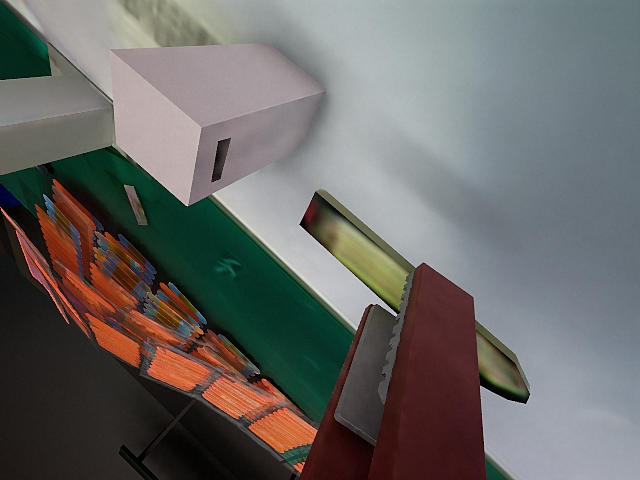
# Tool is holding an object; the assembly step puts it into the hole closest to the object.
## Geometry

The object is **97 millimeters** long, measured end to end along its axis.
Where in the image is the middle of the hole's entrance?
(219, 161)

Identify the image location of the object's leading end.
(308, 206)

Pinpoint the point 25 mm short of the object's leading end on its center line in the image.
(361, 253)

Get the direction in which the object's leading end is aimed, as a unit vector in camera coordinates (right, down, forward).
[-0.74, -0.66, 0.10]

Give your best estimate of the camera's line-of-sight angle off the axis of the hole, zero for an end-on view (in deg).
62

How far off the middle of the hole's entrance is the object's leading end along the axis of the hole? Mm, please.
34.6 mm

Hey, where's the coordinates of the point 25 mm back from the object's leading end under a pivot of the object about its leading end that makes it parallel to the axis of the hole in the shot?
(362, 252)

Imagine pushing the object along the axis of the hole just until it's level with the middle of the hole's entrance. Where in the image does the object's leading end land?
(236, 145)

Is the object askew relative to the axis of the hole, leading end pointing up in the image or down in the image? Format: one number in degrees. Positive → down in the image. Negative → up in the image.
-1

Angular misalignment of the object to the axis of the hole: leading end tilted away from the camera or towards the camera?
away

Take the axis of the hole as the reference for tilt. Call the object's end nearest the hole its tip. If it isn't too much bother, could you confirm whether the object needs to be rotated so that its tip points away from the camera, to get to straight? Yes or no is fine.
No

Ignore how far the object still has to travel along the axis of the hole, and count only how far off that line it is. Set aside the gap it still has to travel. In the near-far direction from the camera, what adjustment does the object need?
Move it nearer the camera.

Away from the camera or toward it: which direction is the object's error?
Away from the camera.
